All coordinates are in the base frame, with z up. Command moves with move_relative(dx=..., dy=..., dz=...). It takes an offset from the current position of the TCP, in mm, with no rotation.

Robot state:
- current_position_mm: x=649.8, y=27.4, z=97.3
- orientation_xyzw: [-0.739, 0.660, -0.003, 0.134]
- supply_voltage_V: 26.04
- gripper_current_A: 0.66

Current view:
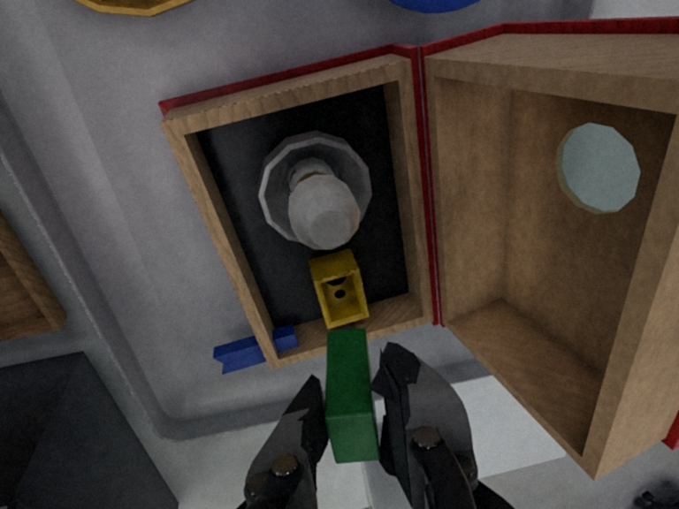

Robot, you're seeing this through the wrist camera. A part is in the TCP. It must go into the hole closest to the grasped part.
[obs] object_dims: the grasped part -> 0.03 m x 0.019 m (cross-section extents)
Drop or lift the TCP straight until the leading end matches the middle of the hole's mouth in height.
move_relative(dx=0.0, dy=0.0, dz=-34.4)
